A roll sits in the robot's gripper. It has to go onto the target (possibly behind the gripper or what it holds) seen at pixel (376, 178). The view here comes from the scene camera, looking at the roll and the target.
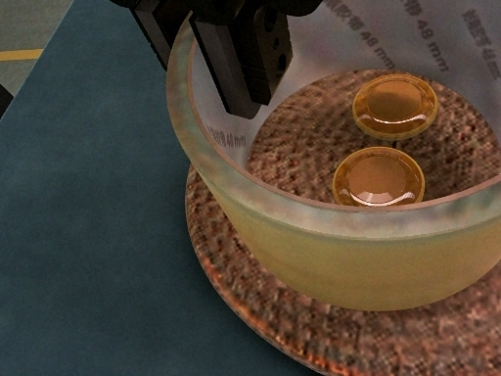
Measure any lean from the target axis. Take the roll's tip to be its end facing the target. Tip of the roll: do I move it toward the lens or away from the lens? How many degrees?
Toward the lens, 3°
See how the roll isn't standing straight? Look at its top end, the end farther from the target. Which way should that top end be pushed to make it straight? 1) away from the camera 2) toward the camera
1
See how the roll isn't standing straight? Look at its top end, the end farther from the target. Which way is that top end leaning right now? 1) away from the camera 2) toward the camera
2
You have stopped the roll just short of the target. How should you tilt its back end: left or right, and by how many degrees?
Left, 2°
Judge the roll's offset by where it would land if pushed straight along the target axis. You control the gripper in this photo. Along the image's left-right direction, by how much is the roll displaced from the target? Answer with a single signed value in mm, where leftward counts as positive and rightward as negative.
+3 mm
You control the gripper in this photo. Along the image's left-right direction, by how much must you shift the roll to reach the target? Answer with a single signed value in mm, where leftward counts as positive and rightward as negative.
-3 mm
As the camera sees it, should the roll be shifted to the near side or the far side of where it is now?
the far side
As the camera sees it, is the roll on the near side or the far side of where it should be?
the near side
